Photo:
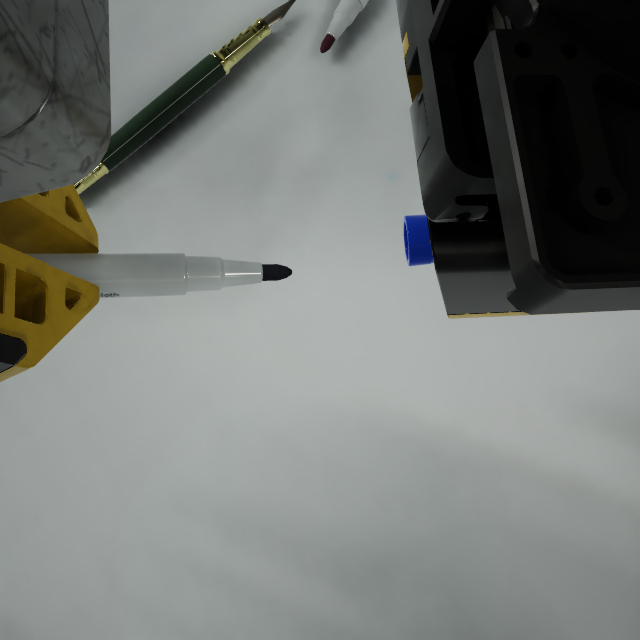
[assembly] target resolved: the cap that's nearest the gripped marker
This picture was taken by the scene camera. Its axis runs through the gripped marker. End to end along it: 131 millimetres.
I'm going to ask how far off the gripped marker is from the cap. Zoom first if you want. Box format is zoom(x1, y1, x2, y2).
zoom(170, 110, 500, 440)
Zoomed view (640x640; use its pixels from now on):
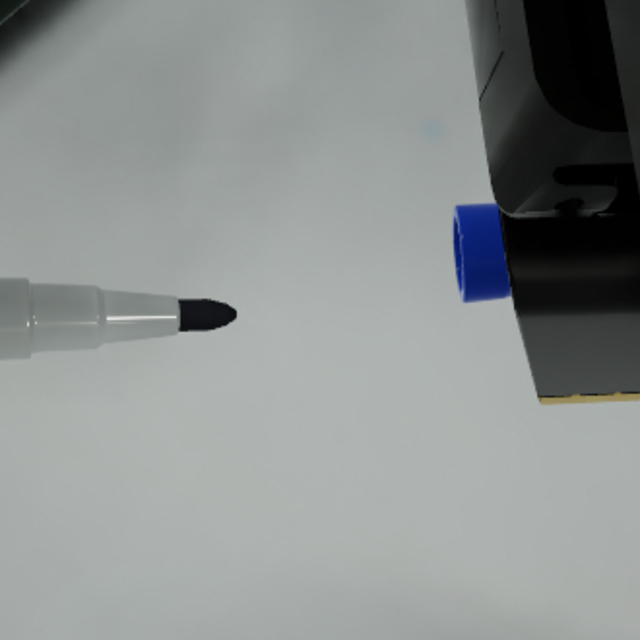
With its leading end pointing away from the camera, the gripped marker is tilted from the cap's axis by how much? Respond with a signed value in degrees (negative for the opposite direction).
15
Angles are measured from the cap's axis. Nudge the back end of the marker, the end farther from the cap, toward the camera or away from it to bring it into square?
Away from it
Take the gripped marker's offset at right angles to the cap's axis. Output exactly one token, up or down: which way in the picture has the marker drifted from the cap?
down
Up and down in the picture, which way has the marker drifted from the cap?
Down
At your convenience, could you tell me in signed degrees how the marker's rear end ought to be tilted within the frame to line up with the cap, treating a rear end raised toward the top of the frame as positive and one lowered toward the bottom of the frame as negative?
-4°
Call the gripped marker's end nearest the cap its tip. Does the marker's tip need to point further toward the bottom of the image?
No
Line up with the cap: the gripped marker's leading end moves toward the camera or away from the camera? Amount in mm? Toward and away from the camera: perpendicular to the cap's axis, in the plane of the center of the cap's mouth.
Hard to tell from this view: somewhere between 11.0 mm toward and 3.0 mm away. A closer look or another angle would help.
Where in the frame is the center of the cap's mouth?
(457, 254)
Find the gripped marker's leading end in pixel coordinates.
(236, 314)
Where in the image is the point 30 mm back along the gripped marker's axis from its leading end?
(22, 318)
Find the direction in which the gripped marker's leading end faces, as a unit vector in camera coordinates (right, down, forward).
[0.97, -0.04, 0.22]
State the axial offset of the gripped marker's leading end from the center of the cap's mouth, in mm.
32.0 mm
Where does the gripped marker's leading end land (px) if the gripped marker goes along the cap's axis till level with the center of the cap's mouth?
(460, 293)
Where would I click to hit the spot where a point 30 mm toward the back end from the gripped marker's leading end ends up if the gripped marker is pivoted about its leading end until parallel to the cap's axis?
(29, 333)
